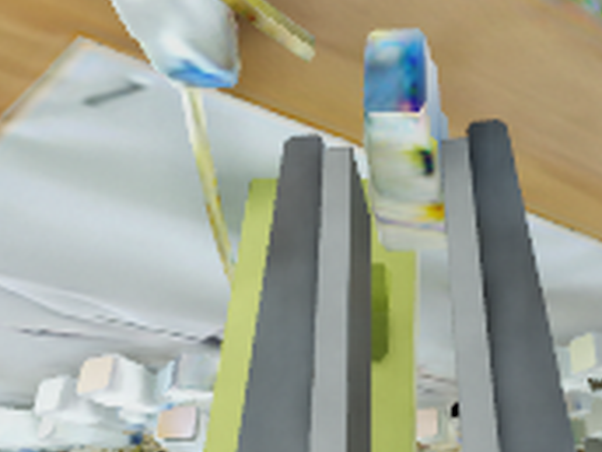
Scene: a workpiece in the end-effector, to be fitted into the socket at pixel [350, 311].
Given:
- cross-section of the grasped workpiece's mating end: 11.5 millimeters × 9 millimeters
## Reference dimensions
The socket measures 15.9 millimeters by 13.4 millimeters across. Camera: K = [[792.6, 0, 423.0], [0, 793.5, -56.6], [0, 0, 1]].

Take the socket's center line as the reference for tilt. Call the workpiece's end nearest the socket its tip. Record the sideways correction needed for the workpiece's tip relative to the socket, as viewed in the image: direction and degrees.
Left, 3°

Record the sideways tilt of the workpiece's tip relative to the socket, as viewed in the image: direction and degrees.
Right, 3°

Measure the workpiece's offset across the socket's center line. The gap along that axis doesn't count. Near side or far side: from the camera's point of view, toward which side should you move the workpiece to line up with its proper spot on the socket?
Far side

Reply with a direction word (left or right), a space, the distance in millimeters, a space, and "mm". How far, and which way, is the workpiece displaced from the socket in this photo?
right 11.4 mm

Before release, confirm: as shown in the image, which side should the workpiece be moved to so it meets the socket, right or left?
Left

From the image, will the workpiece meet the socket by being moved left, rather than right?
Yes
